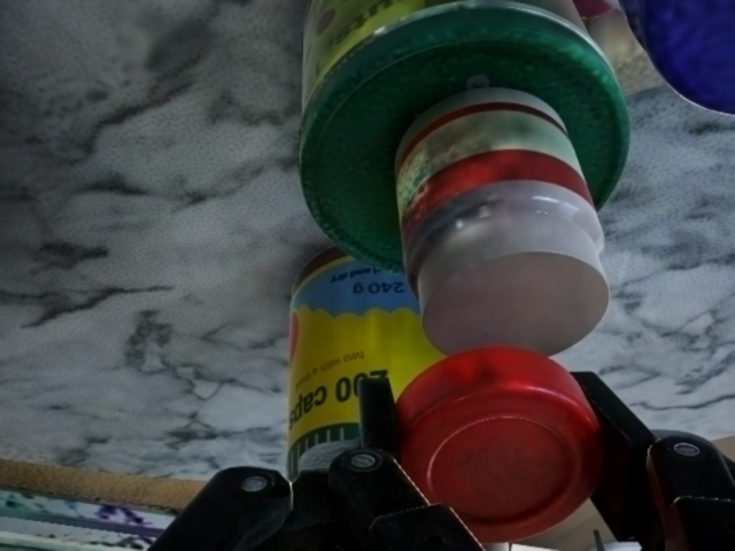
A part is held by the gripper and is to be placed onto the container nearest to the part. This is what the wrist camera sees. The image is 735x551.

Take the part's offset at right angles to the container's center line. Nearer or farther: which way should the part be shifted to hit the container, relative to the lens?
Nearer
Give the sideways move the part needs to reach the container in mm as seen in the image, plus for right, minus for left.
+10.7 mm
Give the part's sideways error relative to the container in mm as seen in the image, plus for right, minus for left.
-10.7 mm
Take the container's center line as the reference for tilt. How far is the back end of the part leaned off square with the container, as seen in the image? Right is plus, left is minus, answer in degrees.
4°
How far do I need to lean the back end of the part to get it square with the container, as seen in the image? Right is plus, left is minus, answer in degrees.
-4°
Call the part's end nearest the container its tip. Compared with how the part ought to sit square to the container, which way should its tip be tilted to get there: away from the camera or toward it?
Toward it
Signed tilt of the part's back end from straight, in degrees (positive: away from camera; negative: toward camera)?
-20°
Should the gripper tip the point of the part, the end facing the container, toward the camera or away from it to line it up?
Toward the camera
